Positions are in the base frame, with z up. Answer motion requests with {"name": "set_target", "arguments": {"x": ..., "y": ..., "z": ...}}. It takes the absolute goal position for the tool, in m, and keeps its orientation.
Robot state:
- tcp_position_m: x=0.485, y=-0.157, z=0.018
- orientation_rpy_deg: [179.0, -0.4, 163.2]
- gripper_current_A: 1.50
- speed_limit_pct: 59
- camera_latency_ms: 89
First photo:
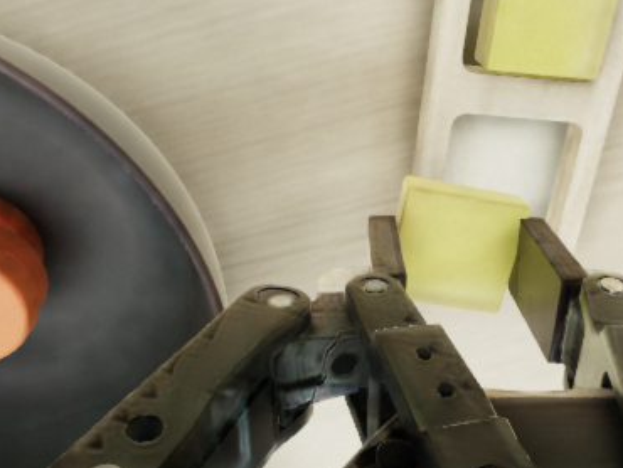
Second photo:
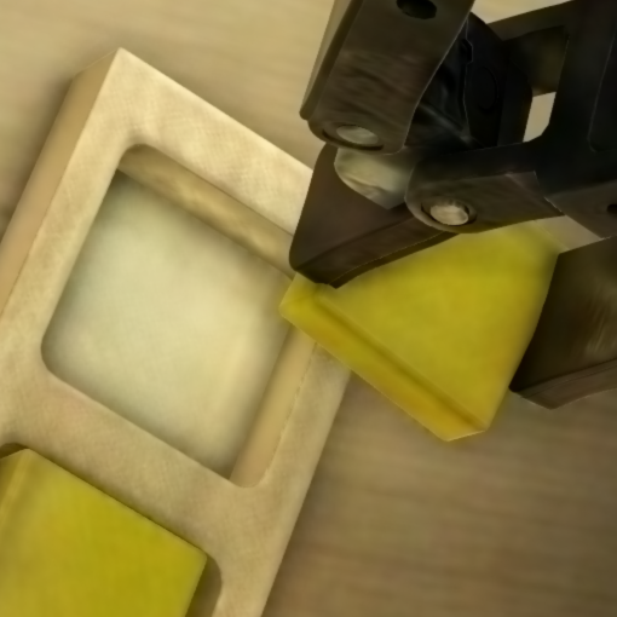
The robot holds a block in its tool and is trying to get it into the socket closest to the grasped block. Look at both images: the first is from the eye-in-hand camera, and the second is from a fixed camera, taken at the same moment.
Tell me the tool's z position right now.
0.018 m

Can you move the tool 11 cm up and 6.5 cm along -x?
{"name": "set_target", "arguments": {"x": 0.420, "y": -0.157, "z": 0.128}}
